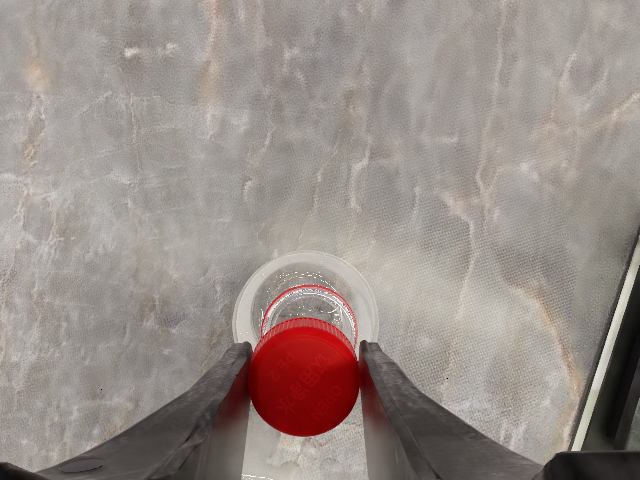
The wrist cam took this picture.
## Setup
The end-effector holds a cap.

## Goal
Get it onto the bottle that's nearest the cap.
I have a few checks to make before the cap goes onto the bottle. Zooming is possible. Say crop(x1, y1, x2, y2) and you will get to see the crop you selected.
crop(150, 200, 430, 480)
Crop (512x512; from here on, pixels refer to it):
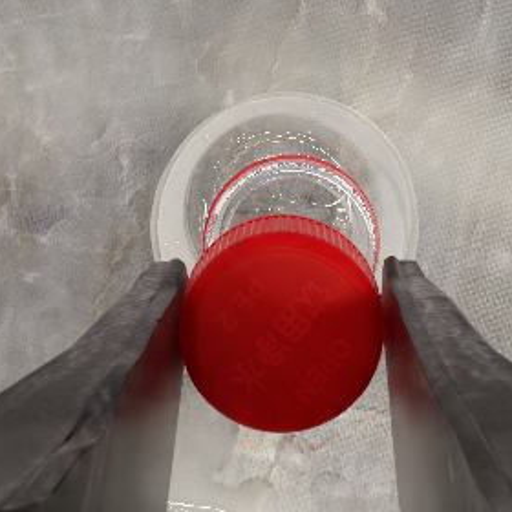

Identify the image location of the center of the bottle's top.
(292, 248)

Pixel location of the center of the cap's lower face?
(282, 311)

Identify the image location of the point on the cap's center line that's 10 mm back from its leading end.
(282, 333)

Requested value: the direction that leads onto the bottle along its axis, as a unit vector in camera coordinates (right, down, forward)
[-0.04, 0.10, 0.99]

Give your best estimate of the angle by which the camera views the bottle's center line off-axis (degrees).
4

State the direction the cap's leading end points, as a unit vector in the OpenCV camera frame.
[-0.03, -0.06, 1.00]

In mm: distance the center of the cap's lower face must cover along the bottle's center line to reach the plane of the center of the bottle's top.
Can't tell exactly when looking along the axis: probably 0 to 16 mm. A side view would help.

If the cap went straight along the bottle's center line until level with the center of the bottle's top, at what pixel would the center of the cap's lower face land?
(281, 309)

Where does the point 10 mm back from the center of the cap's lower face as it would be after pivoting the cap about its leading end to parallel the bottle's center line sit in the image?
(282, 322)

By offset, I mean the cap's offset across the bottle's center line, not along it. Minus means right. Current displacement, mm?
2 mm

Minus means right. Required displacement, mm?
-2 mm

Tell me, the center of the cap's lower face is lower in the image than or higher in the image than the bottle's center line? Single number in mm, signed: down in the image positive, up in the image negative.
+9

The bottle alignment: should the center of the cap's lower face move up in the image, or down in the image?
Up

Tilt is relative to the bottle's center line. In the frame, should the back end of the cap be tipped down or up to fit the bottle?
up

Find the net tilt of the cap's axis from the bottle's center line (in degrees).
9

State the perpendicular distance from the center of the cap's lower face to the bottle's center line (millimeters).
9
